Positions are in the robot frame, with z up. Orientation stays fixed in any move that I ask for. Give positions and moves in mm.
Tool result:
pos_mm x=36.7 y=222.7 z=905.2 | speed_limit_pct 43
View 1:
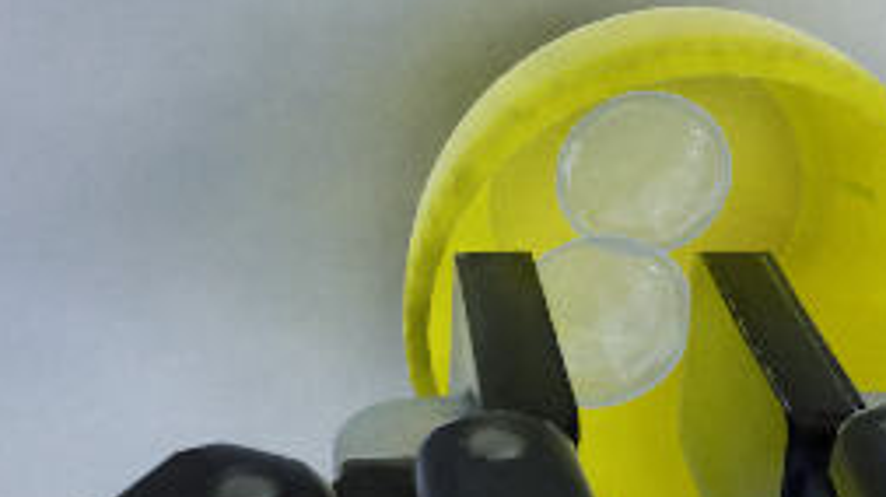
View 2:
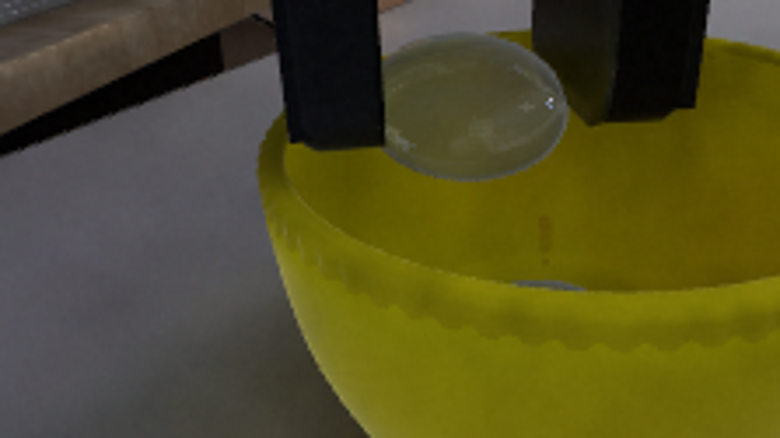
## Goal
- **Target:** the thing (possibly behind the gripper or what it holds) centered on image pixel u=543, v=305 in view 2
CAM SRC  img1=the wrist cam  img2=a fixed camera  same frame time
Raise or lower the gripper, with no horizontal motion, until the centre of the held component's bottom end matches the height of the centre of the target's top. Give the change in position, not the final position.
x=0.0 y=0.0 z=-24.0
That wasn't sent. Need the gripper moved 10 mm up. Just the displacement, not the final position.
x=0.0 y=0.0 z=10.0
